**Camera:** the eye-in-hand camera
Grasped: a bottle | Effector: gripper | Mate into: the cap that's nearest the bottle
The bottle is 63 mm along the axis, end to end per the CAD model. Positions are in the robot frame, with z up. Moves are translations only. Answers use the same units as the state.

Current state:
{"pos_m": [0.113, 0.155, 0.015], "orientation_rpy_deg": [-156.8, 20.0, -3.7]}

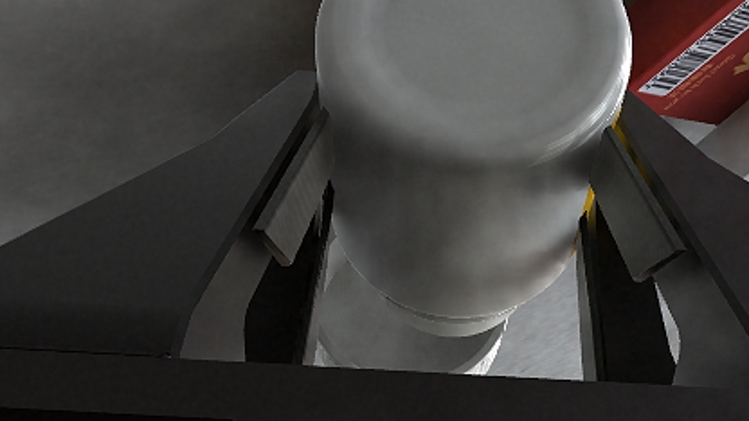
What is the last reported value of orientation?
[-156.8, 20.0, -3.7]
